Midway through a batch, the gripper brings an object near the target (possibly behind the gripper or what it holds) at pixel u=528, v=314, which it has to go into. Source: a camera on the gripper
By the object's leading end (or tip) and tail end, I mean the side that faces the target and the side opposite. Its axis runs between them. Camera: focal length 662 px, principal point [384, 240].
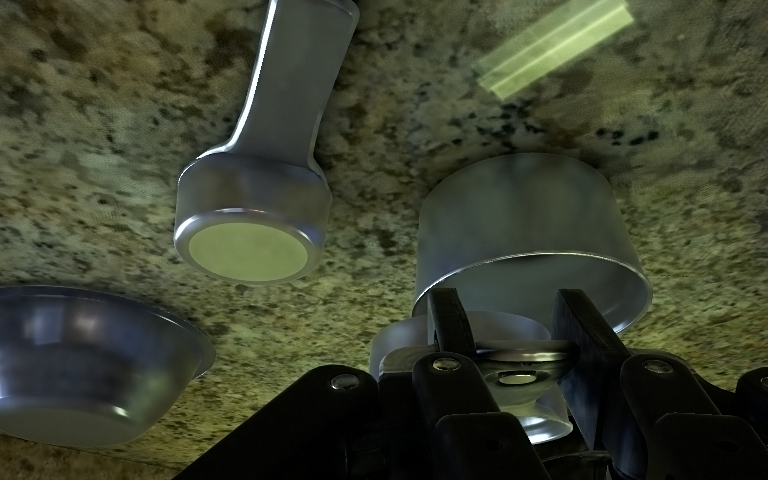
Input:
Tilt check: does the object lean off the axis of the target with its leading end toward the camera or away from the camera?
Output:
Toward
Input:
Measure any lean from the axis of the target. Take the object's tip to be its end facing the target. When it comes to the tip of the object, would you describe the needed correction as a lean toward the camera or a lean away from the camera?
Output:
Away
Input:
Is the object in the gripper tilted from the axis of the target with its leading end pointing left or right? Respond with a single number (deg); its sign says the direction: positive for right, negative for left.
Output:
1
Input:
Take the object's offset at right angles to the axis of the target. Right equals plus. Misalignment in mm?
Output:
-26.3 mm
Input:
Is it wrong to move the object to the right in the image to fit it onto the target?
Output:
No
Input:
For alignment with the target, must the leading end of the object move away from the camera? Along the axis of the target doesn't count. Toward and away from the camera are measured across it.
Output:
No
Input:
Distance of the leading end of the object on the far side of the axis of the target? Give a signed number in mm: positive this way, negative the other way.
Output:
2.4
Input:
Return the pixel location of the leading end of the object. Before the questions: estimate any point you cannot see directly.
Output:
[459, 339]
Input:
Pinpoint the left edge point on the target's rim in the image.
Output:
[415, 324]
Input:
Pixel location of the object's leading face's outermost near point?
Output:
[451, 309]
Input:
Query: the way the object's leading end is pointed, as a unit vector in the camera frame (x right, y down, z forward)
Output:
[-0.01, -0.90, 0.44]
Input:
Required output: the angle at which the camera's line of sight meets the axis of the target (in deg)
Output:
64
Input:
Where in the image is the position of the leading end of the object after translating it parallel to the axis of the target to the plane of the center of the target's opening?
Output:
[458, 323]
